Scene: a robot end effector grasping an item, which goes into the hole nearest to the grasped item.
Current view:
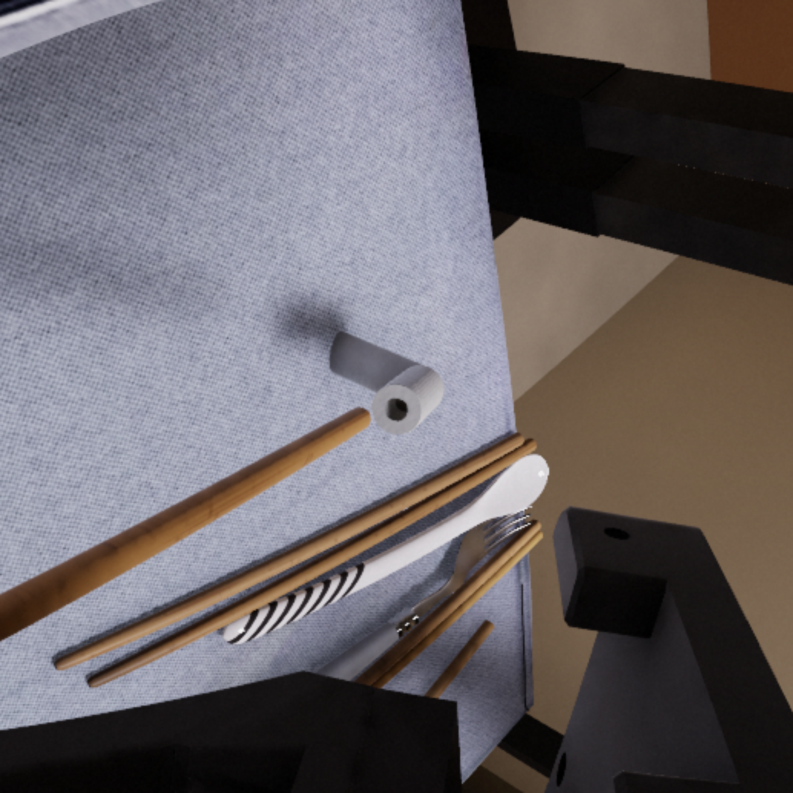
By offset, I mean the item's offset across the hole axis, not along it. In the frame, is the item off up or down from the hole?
up

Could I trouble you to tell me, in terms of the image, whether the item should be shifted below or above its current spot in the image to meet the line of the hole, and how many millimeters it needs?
Below, 4.4 mm

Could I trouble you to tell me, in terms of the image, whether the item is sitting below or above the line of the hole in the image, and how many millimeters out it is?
Above, 4.4 mm

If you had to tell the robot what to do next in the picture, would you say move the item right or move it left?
I'd say move it right.

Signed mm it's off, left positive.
2.2 mm

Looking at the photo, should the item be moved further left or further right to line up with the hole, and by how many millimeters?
Further right, 2.2 mm

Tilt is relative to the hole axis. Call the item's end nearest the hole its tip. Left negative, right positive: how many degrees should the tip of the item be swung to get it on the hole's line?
-5°

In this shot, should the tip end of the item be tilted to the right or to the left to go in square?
It should be tilted to the left.
